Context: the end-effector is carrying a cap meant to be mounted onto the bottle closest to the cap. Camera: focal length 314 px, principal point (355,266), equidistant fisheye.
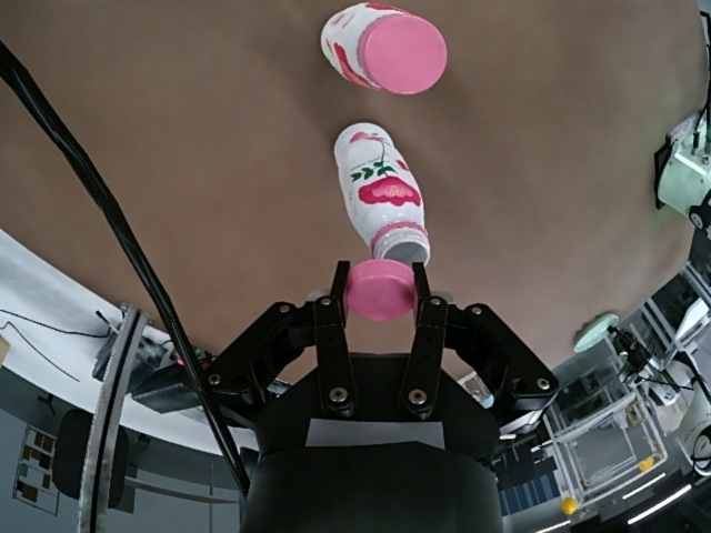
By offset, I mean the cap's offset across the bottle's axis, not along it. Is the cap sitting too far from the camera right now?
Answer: No

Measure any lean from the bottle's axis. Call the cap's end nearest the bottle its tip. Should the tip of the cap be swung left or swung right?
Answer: It should be swung left.

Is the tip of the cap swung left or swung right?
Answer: It's swung right.

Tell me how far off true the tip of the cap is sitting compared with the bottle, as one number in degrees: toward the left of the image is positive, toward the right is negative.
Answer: -11°

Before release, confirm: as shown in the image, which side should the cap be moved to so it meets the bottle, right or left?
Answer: Right

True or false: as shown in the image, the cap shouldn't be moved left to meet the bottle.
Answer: True

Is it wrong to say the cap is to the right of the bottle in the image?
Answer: Yes
